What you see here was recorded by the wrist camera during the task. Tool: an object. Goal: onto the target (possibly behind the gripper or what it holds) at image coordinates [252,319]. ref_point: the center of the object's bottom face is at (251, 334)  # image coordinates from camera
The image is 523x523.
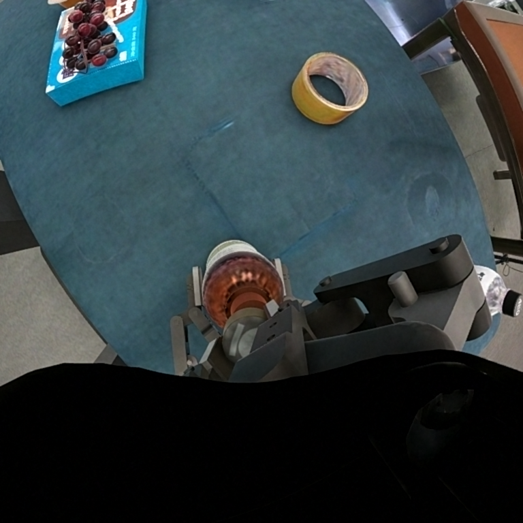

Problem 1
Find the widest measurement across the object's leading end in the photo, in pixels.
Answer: 55 px
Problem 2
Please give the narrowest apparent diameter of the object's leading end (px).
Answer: 52 px
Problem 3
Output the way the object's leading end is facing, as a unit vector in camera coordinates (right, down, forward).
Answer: [-0.05, -0.02, 1.00]
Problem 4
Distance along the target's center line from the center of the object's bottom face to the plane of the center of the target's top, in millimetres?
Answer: 15.3 mm
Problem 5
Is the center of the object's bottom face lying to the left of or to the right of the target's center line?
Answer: Left
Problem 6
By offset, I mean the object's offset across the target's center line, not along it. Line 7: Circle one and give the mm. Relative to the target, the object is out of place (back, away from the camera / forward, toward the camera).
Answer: Back, away from the camera, 1.7 mm
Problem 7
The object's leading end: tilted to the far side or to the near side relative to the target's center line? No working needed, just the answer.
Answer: Far side
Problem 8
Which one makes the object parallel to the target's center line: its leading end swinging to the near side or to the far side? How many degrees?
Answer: Near side, 10.5°
